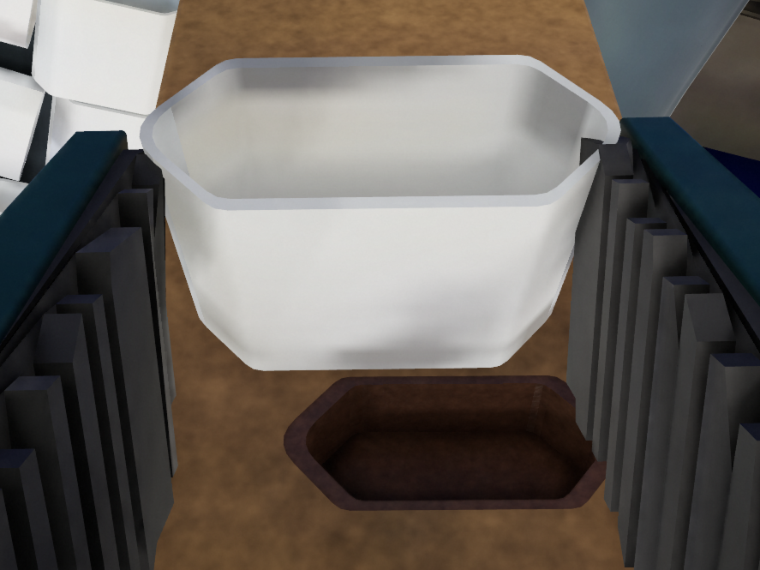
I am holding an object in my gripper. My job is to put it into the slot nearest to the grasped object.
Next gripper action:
Swing the object's rear end 14° away from the camera, pivoting on its leading end. Shift the object 10.1 mm right and 9.2 mm away from the camera. Then guide it straight in.
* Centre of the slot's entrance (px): (454,439)
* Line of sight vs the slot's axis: 32°
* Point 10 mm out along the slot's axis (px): (459,395)
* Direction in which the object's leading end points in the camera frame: [0.00, 0.55, 0.84]

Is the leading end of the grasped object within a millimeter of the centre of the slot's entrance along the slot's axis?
No
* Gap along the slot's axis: 37.0 mm
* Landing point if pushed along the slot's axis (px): (371,495)
